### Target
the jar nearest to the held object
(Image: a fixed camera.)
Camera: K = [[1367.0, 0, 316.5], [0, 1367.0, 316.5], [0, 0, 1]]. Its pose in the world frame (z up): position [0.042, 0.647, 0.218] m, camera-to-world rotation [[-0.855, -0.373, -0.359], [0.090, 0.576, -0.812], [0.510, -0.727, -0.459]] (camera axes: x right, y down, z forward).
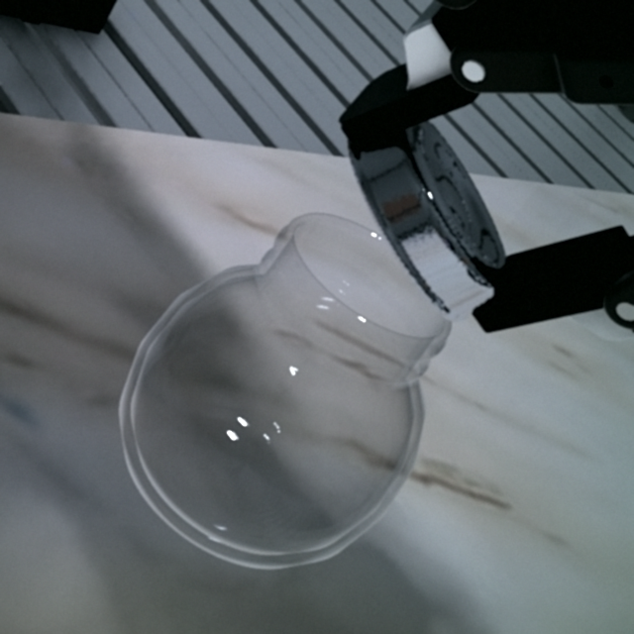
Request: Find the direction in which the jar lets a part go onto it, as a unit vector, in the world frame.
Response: [0.00, 0.00, -1.00]
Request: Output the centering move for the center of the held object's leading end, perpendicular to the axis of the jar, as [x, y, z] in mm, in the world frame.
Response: [-0.2, 0.0, 0.0]
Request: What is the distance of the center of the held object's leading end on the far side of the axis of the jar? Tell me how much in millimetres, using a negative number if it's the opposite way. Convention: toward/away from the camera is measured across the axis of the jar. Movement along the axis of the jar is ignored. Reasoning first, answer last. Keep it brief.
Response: Bottom at (406, 224), jar at (372, 274)
Gap along the axis ≈ 15.9 mm
Pushed straight on, it lands at (371, 274)
Its miss has a component of 0.1 px towards the camera
Scale that way ≈ 1.71 px/mm
Offset = 0.1 / 1.71 = 0.1 mm
Answer: -0.1
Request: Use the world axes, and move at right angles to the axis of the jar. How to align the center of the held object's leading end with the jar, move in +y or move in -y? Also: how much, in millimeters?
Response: 0.0 mm
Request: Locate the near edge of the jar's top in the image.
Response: (347, 310)
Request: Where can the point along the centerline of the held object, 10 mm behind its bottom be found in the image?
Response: (443, 204)
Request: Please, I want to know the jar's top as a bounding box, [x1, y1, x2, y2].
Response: [288, 210, 453, 342]
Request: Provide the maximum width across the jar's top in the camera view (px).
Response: 192
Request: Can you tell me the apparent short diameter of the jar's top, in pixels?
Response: 80
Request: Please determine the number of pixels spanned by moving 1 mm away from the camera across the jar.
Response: 1.7
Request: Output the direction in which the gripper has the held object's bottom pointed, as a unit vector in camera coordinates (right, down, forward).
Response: [-0.83, 0.46, 0.32]
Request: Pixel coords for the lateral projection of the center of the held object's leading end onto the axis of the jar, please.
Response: (407, 225)
